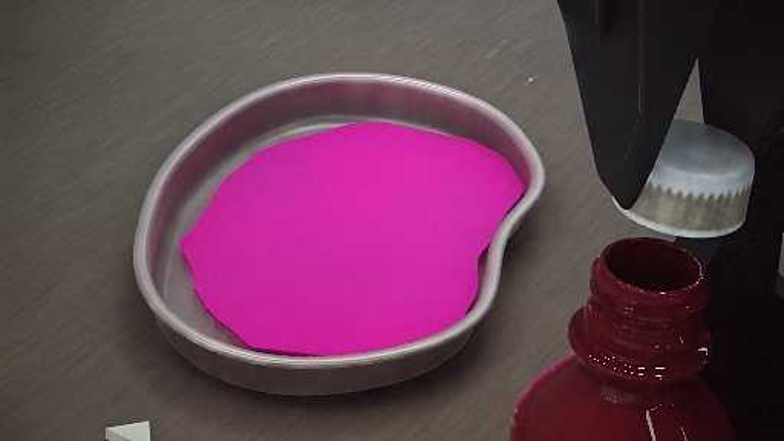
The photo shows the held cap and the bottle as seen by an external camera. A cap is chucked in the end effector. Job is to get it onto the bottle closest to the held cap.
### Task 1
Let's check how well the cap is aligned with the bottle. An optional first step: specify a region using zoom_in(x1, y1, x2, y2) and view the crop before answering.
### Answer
zoom_in(514, 110, 784, 380)
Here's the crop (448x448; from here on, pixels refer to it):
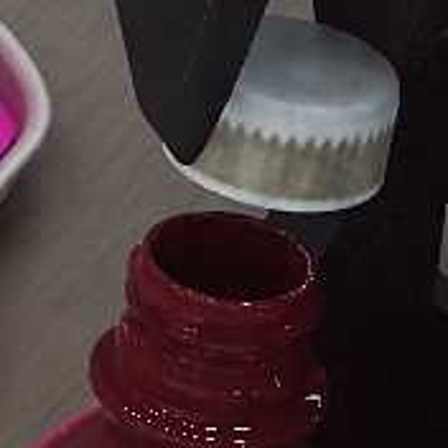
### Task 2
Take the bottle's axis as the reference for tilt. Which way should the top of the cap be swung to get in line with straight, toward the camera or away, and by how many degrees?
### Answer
Toward the camera, 3°
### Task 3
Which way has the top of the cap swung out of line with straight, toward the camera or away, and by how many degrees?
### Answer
Away from the camera, 3°
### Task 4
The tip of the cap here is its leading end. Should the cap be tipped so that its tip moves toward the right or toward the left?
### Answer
Its tip should move toward the right.
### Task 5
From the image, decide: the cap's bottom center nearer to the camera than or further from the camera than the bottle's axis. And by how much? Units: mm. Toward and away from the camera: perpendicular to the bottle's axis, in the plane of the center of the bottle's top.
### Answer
Further, 7.2 mm
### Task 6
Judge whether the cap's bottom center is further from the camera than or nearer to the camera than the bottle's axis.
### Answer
Further
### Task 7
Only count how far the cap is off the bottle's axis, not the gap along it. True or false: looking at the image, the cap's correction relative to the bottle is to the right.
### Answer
False
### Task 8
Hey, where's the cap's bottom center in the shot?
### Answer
(272, 158)
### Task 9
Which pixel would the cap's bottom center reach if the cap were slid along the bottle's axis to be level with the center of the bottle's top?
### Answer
(259, 233)
